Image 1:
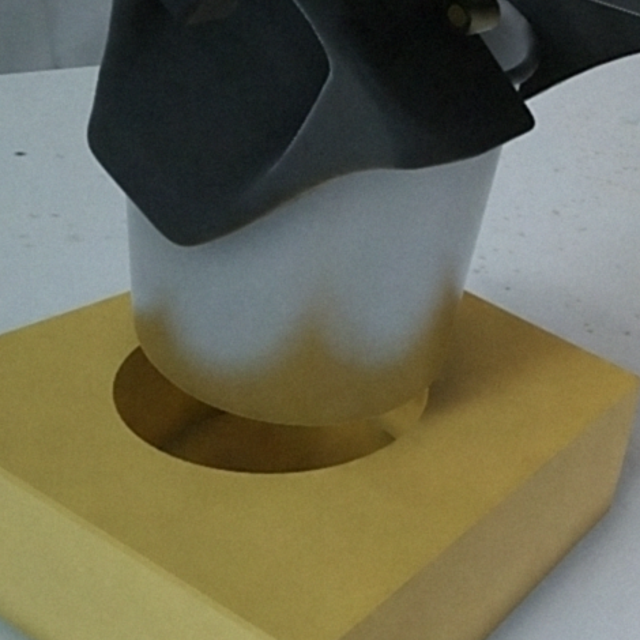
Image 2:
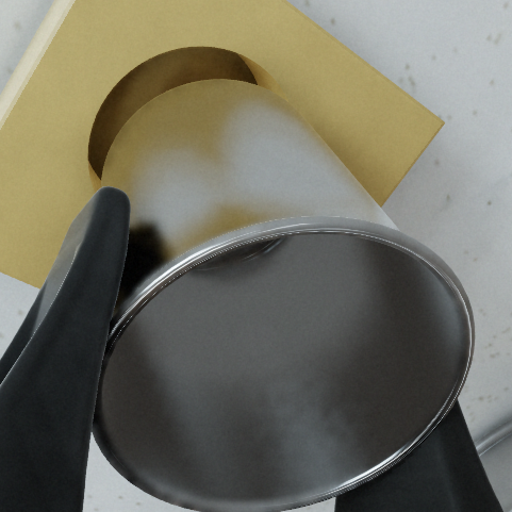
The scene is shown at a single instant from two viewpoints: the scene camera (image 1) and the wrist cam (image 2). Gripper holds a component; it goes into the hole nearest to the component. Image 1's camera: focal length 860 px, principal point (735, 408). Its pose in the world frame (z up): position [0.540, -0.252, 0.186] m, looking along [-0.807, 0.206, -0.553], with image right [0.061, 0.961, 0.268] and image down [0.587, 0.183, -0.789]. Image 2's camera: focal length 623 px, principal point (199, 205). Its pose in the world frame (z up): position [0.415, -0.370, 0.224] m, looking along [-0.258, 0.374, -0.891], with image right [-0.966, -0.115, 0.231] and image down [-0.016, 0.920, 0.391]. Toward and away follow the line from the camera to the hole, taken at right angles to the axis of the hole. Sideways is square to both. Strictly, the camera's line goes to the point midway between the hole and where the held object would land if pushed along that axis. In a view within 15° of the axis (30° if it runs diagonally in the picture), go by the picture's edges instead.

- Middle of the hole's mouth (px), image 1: (282, 381)
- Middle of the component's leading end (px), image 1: (300, 336)
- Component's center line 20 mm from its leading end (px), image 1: (309, 264)
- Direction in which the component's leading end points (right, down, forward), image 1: [-0.38, 0.72, 0.58]
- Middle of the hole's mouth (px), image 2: (196, 155)
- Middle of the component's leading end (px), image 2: (211, 181)
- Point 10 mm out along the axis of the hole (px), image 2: (204, 166)
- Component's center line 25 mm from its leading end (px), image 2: (227, 226)
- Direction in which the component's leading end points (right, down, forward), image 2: [-0.15, -0.49, 0.86]
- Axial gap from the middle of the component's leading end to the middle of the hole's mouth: 12.1 mm
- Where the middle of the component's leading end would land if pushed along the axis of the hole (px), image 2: (201, 166)
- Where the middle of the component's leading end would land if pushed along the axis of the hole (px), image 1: (301, 379)
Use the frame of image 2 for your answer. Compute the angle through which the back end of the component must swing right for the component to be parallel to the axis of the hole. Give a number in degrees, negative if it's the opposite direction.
5
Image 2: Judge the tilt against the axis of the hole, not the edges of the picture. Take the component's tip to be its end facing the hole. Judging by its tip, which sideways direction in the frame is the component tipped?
Right
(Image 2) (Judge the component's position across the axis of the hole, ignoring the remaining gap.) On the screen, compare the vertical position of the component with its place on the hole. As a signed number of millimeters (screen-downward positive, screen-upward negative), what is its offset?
+3.8 mm
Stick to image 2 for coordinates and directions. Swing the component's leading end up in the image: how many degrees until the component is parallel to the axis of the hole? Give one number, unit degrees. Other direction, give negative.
-6
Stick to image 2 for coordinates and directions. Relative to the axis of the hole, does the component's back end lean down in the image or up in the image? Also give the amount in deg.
6° down
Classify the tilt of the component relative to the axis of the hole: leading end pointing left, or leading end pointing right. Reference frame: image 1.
Left
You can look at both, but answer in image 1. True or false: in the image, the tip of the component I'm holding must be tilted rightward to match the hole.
True
